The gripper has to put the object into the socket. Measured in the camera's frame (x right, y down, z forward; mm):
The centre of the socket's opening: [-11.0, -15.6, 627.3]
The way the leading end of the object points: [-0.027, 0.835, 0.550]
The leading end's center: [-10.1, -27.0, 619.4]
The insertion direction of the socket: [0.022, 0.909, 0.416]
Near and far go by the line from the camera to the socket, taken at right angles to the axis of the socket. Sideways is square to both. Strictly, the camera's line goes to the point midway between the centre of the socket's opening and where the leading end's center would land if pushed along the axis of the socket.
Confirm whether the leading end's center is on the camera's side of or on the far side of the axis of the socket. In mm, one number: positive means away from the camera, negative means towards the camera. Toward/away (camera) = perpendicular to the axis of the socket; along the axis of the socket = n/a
-2
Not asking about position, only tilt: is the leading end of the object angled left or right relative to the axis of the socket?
Left
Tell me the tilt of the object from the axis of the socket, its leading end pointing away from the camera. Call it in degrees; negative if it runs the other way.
+9
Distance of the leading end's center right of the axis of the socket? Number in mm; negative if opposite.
+1
